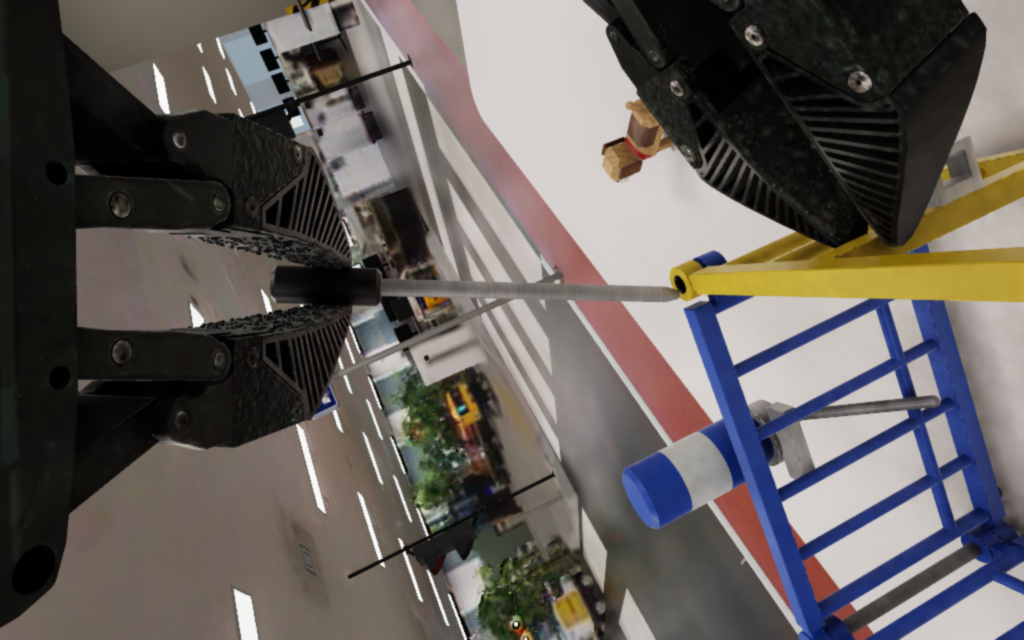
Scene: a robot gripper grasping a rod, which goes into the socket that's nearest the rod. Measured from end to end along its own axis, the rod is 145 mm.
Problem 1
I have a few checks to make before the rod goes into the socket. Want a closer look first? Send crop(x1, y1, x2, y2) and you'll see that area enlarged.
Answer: crop(590, 240, 700, 350)
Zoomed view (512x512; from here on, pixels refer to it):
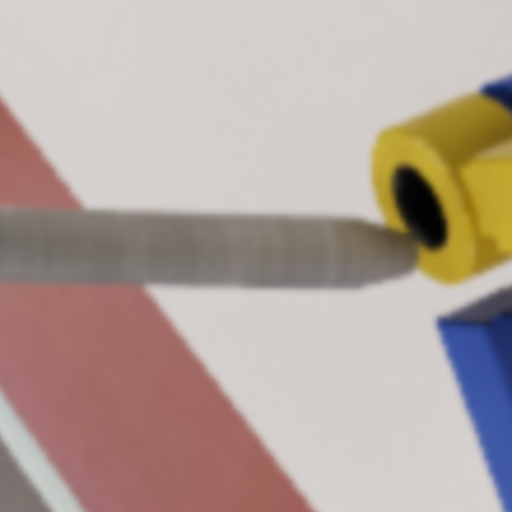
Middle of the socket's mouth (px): (419, 207)
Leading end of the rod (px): (409, 254)
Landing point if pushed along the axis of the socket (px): (432, 244)
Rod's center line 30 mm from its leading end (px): (59, 246)

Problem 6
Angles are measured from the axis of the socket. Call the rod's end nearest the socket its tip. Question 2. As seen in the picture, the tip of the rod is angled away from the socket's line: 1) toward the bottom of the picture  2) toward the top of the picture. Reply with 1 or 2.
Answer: 1

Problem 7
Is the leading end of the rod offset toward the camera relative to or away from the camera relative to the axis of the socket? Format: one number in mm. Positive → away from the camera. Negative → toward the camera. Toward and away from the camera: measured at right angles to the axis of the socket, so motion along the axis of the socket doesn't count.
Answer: 0.7
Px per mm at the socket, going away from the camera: 5.6
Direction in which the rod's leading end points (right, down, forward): [0.98, 0.01, 0.20]
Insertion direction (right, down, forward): [0.90, -0.40, 0.18]
